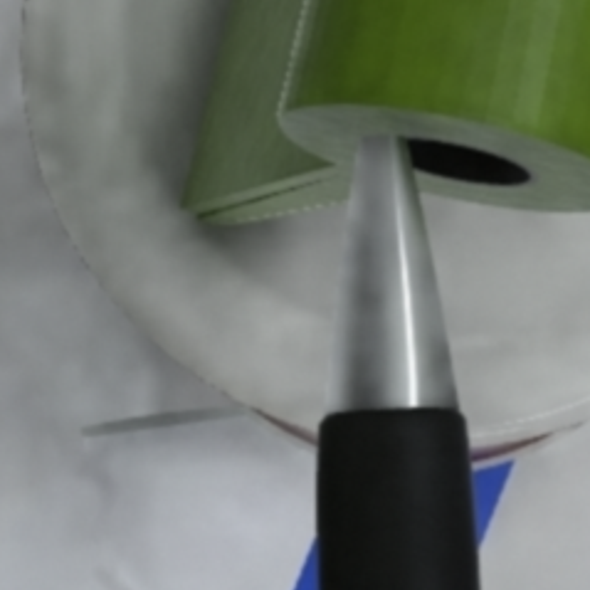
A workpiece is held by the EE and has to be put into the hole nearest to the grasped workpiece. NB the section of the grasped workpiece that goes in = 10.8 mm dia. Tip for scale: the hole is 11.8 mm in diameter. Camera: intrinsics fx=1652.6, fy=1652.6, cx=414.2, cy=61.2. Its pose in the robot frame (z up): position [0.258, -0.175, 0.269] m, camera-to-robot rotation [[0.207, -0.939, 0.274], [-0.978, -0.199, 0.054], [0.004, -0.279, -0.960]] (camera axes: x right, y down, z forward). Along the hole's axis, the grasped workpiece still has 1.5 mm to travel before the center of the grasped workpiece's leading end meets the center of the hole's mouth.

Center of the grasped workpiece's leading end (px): (382, 139)
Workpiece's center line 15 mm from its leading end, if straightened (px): (335, 349)

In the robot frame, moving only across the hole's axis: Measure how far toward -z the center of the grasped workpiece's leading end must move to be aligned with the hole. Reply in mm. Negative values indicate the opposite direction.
+9
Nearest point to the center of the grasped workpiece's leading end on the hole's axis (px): (450, 181)

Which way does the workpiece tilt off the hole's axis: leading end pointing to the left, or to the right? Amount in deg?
14° left

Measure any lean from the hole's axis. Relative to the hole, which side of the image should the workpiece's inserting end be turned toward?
Right
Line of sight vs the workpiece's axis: 77°

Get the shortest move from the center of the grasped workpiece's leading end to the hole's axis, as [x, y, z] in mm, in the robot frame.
[0.0, -5.1, -9.2]
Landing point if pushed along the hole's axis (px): (386, 119)

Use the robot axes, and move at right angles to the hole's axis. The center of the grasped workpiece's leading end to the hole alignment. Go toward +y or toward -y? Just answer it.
-y

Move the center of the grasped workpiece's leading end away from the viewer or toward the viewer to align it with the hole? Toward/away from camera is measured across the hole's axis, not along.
Away

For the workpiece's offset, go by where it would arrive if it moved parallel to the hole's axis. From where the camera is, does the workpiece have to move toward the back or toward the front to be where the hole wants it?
back
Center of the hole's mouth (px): (454, 162)

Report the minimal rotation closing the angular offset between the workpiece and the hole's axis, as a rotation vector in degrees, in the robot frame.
[0, 1, -14]

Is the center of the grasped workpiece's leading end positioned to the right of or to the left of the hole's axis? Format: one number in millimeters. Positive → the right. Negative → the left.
-6

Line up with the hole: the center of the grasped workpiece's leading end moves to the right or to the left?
Right
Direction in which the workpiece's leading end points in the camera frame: [-0.04, -0.96, 0.27]
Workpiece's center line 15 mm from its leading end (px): (390, 354)
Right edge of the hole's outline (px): (530, 178)
